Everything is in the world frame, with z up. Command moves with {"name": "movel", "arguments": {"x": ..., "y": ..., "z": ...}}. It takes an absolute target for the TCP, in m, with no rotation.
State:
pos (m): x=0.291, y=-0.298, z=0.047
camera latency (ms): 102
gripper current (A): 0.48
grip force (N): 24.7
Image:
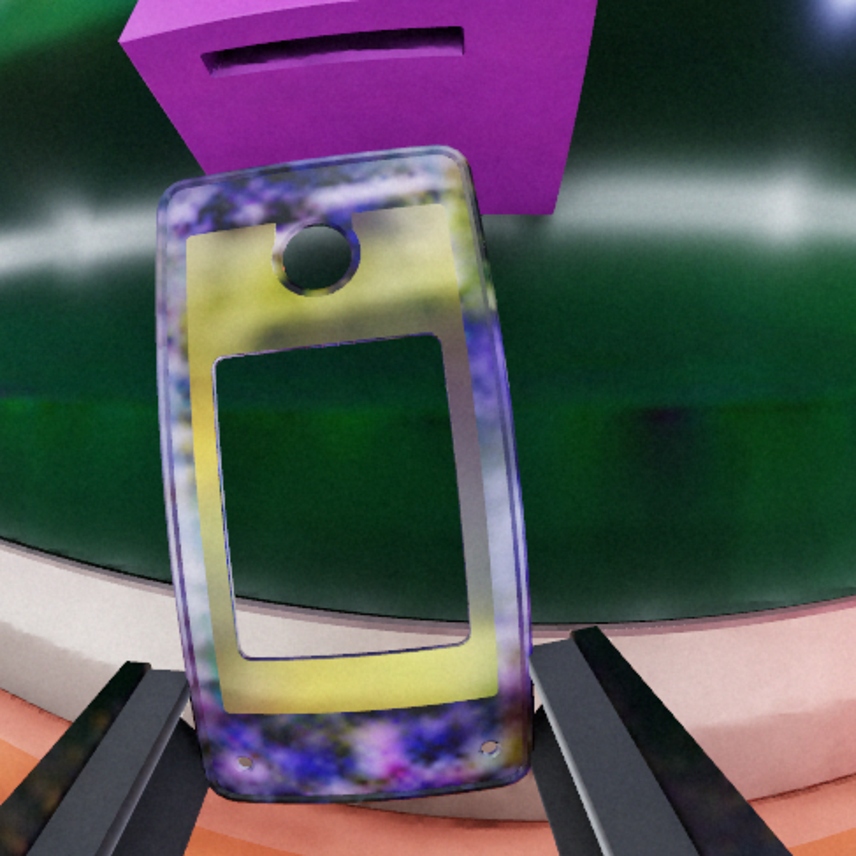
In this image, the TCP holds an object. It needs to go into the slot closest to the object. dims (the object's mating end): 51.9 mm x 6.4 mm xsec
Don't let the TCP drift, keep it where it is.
{"name": "movel", "arguments": {"x": 0.291, "y": -0.298, "z": 0.047}}
